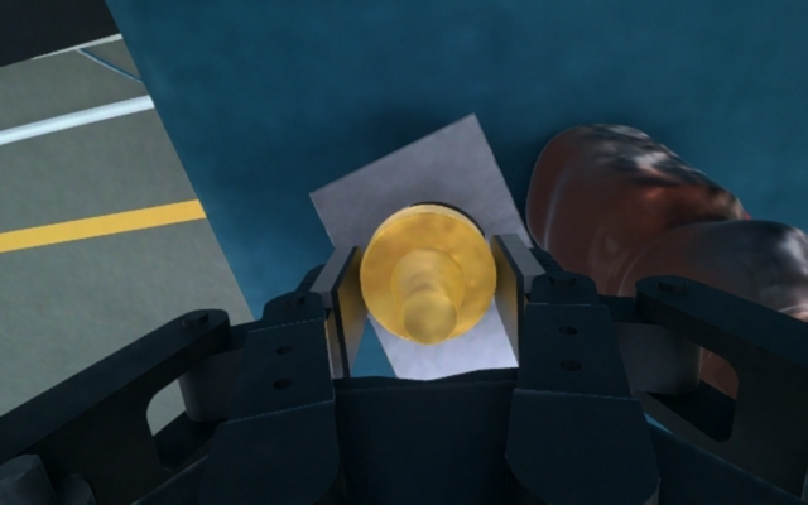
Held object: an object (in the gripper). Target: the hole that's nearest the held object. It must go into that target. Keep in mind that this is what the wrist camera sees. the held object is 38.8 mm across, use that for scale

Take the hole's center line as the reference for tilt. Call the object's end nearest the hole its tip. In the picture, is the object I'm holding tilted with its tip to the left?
Yes
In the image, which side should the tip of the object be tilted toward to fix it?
Right
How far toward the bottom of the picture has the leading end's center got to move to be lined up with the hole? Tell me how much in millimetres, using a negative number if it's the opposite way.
0.1
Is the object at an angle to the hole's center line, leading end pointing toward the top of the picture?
Yes
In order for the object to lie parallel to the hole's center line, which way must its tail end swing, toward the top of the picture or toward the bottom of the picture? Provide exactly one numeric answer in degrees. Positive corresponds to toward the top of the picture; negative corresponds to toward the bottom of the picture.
6
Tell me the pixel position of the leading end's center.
[427, 264]
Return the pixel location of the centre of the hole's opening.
[430, 261]
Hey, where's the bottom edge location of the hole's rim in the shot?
[430, 319]
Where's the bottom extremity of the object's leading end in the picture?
[427, 321]
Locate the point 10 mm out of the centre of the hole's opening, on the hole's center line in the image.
[428, 266]
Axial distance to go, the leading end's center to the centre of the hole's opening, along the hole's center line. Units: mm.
Hard to tell when looking along the axis: roughly 0 to 10 mm. A look from the side would settle it.
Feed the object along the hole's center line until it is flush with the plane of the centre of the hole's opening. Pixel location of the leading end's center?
[429, 260]
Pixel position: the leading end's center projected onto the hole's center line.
[429, 265]
